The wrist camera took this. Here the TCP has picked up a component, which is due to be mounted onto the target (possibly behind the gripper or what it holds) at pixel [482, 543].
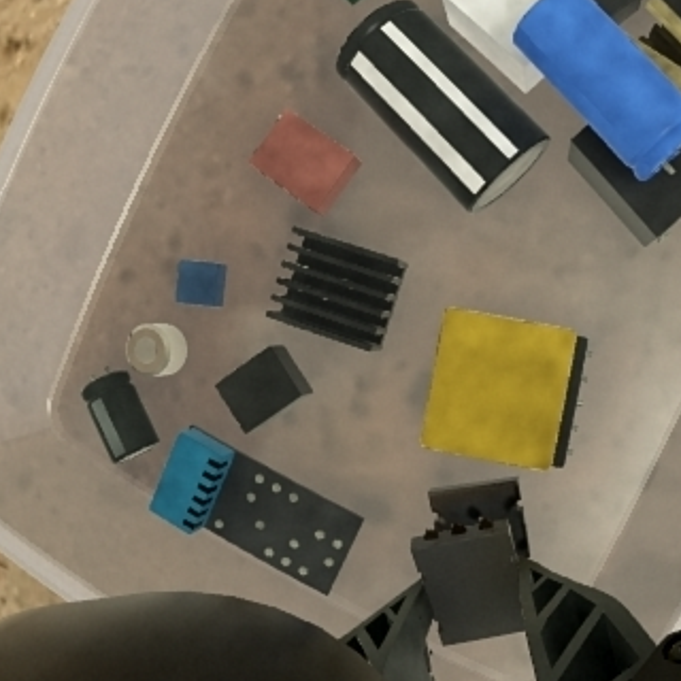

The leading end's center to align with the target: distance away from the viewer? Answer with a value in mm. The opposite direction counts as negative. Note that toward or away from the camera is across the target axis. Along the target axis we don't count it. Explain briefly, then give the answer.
Leading end at (474, 578), target at (482, 543)
Gap along the axis ≈ 8.6 mm
Pushed straight on, it lands at (477, 565)
Its miss has a component of 23.2 px away from the viewer
Scale that way ≈ 4.37 px/mm
Offset = 23.2 / 4.37 = 5.3 mm
Final answer: -5.3

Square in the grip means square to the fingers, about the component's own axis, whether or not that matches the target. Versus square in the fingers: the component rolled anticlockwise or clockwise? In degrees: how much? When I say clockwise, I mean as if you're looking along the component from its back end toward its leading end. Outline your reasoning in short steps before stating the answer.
Across its leading end, its midline runs from (428, 587) to (520, 568)
Square in the fingers, that would run from (428, 588) to (520, 567)
So it's rolled about 2° clockwise
Final answer: Clockwise, 2°

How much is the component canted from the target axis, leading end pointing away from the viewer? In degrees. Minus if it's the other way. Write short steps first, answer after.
Leading end at (474, 578)
10 mm back along its center line: (474, 606)
If it were straight, that would be at (470, 594)
The difference has a component of 11.7 px away from the viewer
At about 4.73 px/mm, that's 11.7 / 4.73 = 2.5 mm
Its back end leans asin(2.5 / 10) = 14° that way, so its leading end points toward the viewer
Final answer: -14

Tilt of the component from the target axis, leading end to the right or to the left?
Left

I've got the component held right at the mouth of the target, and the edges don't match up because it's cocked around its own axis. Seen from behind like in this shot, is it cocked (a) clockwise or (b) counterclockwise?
b

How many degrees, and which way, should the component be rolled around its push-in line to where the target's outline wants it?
4° clockwise.

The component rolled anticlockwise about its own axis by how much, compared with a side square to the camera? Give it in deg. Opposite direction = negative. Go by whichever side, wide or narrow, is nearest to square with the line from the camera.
+13
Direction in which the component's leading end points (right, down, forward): [0.00, -0.21, 0.98]
